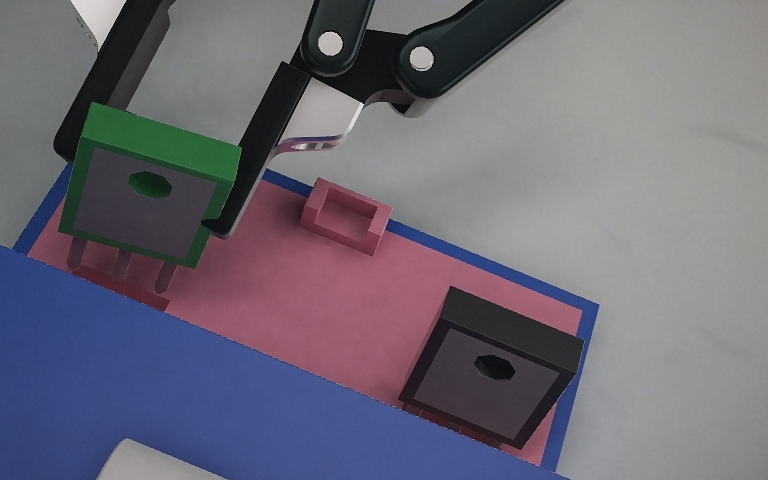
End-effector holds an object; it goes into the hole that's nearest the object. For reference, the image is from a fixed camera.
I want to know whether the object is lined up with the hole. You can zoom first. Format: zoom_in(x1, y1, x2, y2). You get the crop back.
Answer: zoom_in(0, 80, 300, 380)
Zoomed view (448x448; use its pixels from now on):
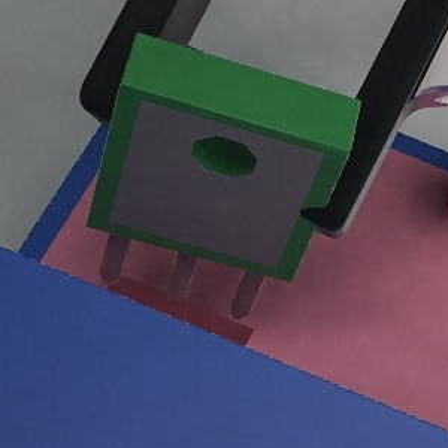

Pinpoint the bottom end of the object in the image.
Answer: x=172, y=299

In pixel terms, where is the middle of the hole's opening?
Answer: x=174, y=309

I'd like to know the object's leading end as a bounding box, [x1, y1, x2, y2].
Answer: [100, 275, 243, 323]

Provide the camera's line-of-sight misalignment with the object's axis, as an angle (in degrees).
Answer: 31

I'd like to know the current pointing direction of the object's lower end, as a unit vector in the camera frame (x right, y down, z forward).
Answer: [-0.36, 0.52, 0.77]

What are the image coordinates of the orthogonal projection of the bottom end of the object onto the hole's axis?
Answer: x=174, y=300

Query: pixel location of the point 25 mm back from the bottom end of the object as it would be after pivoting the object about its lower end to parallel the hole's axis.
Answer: x=174, y=212

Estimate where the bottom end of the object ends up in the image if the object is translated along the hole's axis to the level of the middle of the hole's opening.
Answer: x=172, y=308

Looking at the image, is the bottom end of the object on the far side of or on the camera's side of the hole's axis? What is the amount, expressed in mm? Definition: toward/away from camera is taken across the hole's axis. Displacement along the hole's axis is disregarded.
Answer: 0.1 mm to the far side

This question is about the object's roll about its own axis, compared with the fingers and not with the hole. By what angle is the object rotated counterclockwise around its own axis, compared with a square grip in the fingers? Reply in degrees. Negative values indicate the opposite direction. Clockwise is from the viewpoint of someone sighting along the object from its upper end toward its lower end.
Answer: 14

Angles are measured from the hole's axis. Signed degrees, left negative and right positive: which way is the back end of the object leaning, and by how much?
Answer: +9°

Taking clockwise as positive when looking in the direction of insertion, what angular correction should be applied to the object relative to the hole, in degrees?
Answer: 13°

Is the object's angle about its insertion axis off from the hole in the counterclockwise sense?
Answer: Yes.

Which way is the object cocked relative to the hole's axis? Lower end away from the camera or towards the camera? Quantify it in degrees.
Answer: 1 degree towards

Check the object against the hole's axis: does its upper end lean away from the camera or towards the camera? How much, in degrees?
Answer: 1 degree away
